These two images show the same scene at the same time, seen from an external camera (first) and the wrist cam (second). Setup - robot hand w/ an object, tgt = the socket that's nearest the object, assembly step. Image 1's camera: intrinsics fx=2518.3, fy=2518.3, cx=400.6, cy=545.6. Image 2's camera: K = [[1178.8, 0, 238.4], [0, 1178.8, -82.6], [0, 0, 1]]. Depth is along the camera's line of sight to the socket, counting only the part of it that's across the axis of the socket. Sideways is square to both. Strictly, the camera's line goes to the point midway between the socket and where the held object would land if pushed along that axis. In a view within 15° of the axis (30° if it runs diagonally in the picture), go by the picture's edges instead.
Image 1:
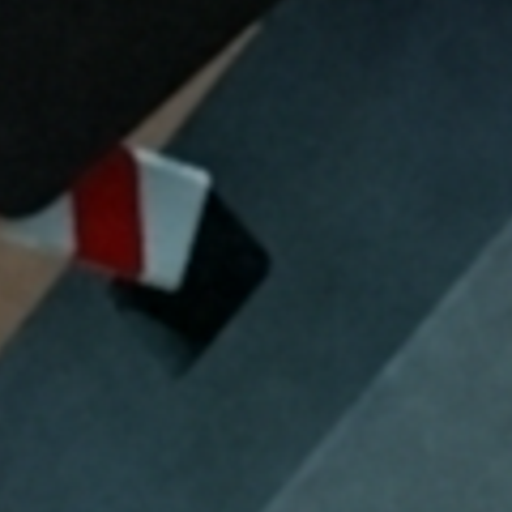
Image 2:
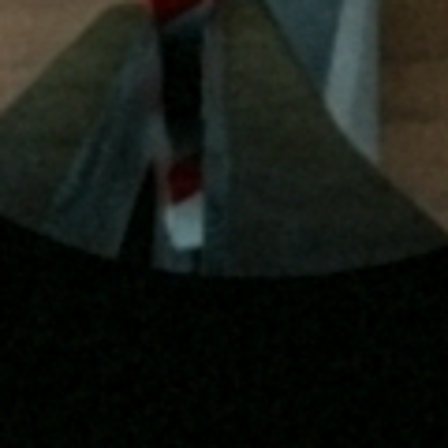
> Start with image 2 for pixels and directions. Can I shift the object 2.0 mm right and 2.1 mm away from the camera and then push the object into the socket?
Not yet. Swing the object's rear end 6.6 degrees toward the camera, pivoting on its leading end. Turn it 25.1 degrees clockwise, as seen from its rear end. Then make that move, and guide it straight in.
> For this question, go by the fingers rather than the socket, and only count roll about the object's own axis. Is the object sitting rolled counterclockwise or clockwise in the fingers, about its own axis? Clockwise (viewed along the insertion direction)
counterclockwise
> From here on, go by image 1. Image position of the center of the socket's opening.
(187, 278)
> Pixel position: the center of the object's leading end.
(158, 223)
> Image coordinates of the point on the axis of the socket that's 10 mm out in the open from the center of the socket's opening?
(72, 221)
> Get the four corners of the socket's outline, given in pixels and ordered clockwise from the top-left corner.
(197, 171), (277, 264), (176, 386), (101, 291)
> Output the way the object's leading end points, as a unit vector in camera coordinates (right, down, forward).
[0.61, 0.13, 0.78]
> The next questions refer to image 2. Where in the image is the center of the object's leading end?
(200, 221)
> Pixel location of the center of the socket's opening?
(220, 237)
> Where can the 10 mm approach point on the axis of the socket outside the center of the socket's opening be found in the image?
(216, 178)
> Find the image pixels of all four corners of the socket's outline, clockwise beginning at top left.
(187, 195), (271, 207), (255, 282), (167, 268)
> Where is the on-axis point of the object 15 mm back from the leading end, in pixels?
(192, 111)
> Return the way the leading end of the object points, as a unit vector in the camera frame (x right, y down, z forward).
[0.03, 0.83, 0.55]
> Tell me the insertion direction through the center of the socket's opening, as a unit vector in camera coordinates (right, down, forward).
[0.03, 0.76, 0.64]
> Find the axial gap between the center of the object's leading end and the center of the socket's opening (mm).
6.1
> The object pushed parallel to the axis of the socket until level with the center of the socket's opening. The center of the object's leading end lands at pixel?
(203, 256)
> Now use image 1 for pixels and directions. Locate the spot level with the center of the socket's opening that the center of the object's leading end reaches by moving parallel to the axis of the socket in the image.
(226, 258)
